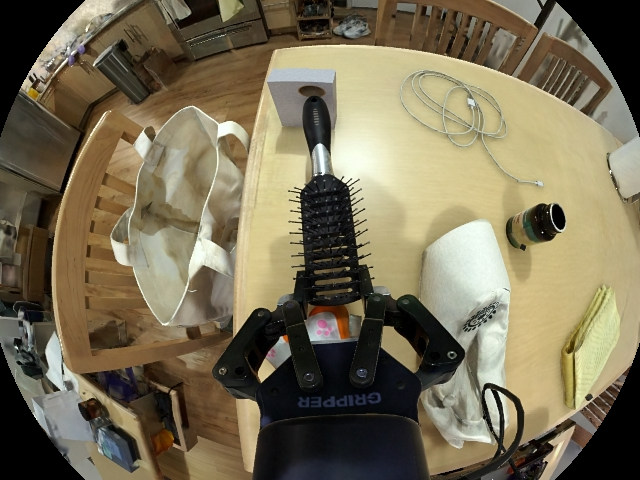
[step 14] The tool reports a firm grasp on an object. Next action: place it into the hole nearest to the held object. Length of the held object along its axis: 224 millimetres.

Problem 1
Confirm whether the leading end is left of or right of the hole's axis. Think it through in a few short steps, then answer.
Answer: Leading end at (313, 96), hole at (311, 91)
Gap along the axis ≈ 3.8 mm
Pushed straight in, it lands at (314, 94)
Its miss has a component of 3.2 px right
Scale that way ≈ 0.86 px/mm
Offset = 3.2 / 0.86 = 3.7 mm
Answer: Right

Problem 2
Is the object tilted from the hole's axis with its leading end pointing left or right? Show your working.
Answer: Leading end at (313, 96)
50 mm back along its center line: (317, 128)
If it were straight, that would be at (304, 128)
The difference has a component of 12.5 px right
At about 0.96 px/mm, that's 12.5 / 0.96 = 13.0 mm
Its tail end leans asin(13.0 / 50) = 15° that way, so its leading end points left
Answer: Left

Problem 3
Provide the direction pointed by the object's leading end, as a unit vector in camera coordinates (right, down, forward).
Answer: [-0.11, -0.98, 0.19]
